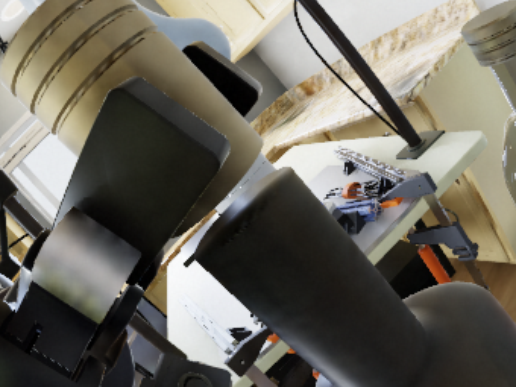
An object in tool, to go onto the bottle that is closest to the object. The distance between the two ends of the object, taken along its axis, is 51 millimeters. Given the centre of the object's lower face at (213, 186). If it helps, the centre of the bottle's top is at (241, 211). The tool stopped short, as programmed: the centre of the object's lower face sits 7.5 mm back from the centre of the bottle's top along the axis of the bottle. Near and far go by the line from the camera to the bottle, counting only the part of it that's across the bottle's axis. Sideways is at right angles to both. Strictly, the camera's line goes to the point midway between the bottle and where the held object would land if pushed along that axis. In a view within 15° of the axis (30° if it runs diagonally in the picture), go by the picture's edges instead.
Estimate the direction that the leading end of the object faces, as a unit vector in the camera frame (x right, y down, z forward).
[0.63, 0.63, 0.46]
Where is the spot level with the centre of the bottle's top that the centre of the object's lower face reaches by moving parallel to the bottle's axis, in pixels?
(236, 210)
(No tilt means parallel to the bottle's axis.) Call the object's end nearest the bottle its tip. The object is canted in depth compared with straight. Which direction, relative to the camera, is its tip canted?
Away from the camera
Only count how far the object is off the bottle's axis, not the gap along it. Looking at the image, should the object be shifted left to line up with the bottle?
No
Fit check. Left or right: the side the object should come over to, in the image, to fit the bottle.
Right
